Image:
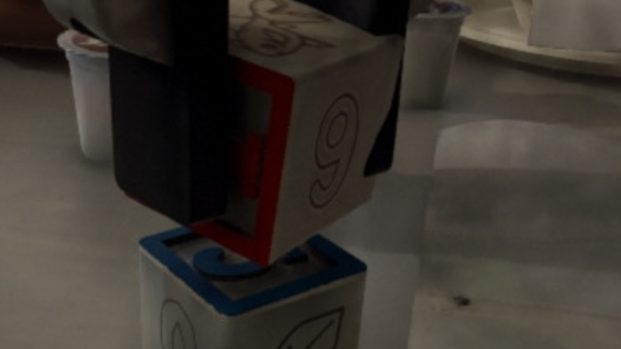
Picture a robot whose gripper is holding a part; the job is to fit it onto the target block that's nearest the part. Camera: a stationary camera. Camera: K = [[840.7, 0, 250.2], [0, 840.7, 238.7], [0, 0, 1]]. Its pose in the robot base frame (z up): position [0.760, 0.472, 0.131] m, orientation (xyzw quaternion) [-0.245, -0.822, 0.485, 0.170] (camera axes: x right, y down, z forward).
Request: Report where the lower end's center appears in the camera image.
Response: (249, 199)
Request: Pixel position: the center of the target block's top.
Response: (251, 251)
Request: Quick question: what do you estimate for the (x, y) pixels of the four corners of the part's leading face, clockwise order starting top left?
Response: (123, 194), (236, 144), (370, 203), (267, 269)
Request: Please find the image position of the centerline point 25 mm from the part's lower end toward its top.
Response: (268, 56)
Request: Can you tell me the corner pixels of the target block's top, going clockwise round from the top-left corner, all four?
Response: (134, 237), (271, 201), (372, 266), (225, 316)
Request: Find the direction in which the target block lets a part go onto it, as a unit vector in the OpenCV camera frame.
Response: [-0.04, 0.88, 0.47]
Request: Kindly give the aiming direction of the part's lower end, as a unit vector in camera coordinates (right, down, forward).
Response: [-0.11, 0.85, 0.52]
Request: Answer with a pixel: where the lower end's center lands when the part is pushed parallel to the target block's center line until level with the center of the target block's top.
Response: (247, 252)
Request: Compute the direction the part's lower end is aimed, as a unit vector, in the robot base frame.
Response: [0.03, -0.09, -1.00]
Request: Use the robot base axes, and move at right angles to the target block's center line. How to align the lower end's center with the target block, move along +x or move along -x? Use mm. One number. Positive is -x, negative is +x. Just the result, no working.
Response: 1
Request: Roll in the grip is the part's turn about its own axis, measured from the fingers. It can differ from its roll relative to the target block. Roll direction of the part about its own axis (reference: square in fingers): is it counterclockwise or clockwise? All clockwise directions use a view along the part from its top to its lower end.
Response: Counterclockwise
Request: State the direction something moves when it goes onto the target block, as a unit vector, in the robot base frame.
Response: [0.00, 0.00, -1.00]
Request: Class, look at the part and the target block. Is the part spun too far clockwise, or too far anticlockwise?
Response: anticlockwise
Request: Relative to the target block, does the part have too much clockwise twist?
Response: No.
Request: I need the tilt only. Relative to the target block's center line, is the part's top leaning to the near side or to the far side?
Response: Near side
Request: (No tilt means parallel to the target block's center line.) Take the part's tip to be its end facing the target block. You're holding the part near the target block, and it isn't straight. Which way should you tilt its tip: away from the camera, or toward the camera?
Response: toward
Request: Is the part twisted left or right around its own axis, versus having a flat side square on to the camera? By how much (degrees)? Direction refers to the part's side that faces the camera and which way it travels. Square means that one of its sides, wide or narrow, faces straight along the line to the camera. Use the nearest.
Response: Left, 34°
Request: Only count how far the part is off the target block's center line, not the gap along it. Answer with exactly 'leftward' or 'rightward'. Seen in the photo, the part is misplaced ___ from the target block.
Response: leftward
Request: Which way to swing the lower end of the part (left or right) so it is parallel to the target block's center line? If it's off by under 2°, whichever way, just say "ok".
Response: Right
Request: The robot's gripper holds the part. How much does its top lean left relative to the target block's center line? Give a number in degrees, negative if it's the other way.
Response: -4
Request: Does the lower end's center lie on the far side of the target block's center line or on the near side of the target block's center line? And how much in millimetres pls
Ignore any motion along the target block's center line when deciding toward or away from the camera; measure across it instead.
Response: 0 mm
